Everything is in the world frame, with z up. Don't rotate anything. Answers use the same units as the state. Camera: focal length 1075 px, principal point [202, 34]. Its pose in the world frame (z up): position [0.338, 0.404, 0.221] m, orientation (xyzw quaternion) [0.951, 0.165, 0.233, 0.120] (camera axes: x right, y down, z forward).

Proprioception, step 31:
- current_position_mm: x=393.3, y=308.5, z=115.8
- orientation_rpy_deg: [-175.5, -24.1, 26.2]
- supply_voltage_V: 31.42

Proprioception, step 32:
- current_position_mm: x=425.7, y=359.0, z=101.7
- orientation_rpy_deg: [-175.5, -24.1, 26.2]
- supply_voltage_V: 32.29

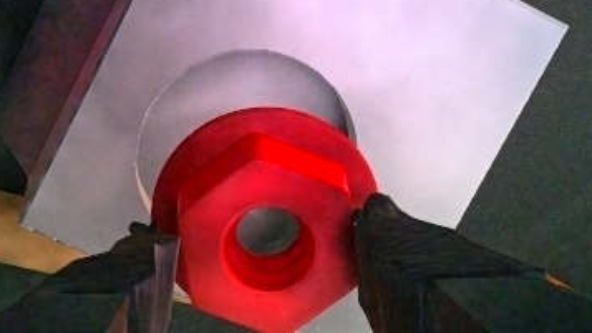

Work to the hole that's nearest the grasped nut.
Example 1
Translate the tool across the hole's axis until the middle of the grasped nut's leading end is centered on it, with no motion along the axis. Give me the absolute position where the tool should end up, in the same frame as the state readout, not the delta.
x=425.8, y=359.6, z=101.8
